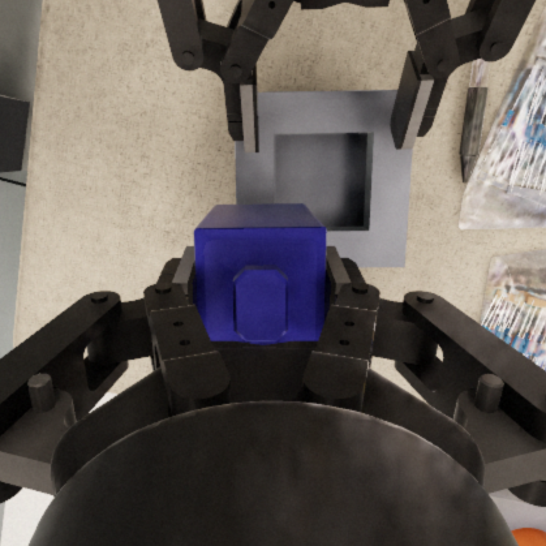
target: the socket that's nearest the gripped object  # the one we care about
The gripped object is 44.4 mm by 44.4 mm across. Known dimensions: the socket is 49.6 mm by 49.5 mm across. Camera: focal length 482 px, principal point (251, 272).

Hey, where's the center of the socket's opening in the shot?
(322, 183)
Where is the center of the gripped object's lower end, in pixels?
(259, 248)
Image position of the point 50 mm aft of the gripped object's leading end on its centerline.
(260, 272)
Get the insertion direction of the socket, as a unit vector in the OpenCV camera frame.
[0.03, -0.25, 0.97]
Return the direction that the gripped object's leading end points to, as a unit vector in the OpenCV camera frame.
[0.01, -0.24, 0.97]
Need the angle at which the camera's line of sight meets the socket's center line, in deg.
8°
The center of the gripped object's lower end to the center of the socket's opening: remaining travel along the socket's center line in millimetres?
Can't tell exactly from nearly end-on: roughly 0 to 19 mm. A look from the side would help.
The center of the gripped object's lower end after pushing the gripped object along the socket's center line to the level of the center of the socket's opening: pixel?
(260, 243)
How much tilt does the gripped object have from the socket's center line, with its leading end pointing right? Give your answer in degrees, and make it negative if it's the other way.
-1
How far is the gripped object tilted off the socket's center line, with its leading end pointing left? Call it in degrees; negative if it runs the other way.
1
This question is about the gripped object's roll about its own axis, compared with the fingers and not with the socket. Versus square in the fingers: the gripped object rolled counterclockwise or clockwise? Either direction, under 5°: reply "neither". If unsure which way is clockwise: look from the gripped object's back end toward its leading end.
neither
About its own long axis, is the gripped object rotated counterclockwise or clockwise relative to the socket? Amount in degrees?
0°
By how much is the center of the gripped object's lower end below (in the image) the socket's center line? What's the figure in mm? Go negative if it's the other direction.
31.2
